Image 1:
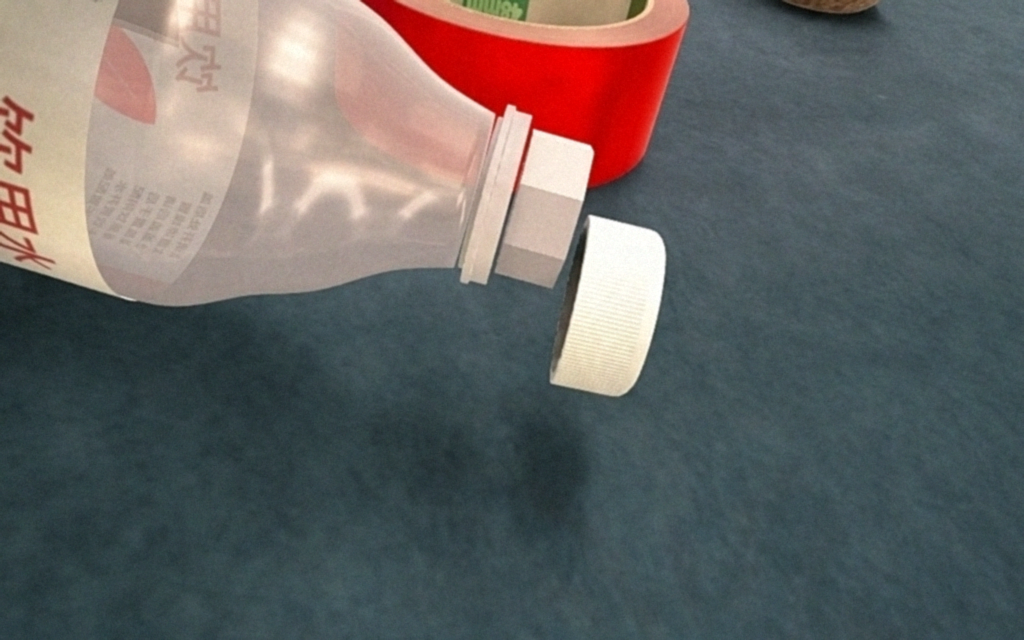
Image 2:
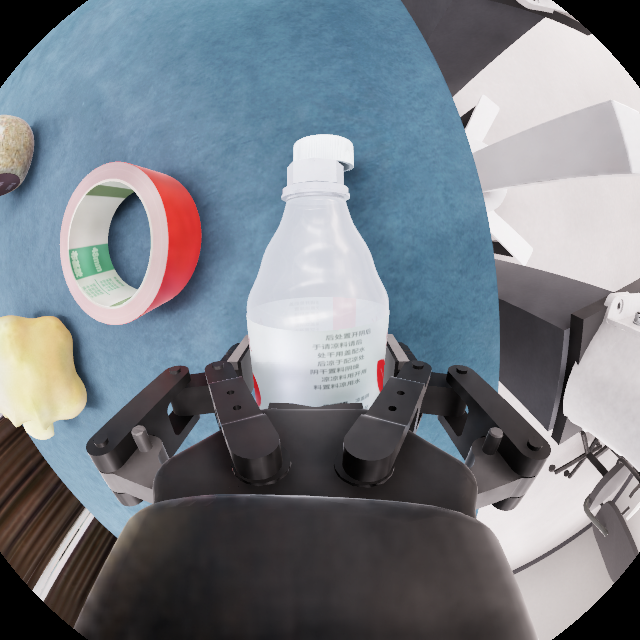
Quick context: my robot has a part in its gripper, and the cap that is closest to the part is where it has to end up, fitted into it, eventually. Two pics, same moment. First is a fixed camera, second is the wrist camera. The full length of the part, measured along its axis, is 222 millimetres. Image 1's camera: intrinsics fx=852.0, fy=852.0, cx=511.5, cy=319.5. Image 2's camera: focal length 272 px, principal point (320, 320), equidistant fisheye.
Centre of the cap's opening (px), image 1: (569, 299)
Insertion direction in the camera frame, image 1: [0.98, 0.22, 0.01]
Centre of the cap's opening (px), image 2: (323, 167)
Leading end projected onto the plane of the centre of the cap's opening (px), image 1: (589, 220)
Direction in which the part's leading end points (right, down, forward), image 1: [0.96, 0.26, 0.05]
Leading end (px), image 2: (315, 166)
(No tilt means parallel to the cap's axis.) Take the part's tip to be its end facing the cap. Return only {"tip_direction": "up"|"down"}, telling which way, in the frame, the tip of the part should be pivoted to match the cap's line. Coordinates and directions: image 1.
{"tip_direction": "up"}
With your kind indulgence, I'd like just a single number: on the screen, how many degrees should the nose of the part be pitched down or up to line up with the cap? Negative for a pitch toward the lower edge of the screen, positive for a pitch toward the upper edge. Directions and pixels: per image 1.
+3°
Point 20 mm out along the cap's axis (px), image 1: (463, 275)
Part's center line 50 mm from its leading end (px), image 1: (296, 140)
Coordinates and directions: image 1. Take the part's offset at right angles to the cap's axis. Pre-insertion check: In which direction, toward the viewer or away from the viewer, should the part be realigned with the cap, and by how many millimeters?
Away from the viewer, 5 mm
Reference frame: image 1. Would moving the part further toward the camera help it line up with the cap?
No
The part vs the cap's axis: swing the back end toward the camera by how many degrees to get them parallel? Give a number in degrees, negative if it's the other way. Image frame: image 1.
-2
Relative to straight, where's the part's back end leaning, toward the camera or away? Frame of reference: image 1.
It's leaning toward the camera.
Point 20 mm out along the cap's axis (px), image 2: (324, 203)
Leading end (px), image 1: (572, 216)
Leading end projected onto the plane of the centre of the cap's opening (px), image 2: (315, 160)
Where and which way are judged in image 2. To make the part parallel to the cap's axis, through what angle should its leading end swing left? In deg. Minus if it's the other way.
0
